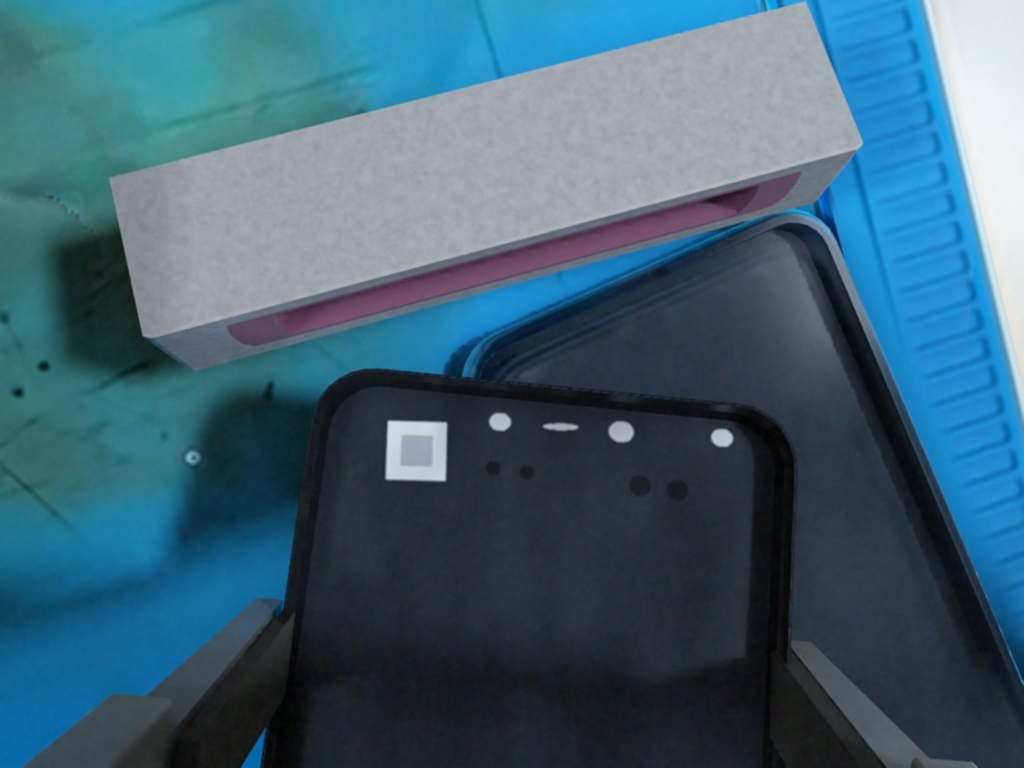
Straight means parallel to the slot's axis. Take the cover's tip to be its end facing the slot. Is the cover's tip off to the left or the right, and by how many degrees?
The right, 22°
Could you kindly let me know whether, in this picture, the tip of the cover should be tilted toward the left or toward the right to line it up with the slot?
The tip should be tilted toward the left.
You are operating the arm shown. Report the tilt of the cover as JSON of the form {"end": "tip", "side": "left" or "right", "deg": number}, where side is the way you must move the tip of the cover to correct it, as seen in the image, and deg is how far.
{"end": "tip", "side": "left", "deg": 22}
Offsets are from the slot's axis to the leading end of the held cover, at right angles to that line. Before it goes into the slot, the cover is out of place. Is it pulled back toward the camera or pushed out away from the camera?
Pushed out
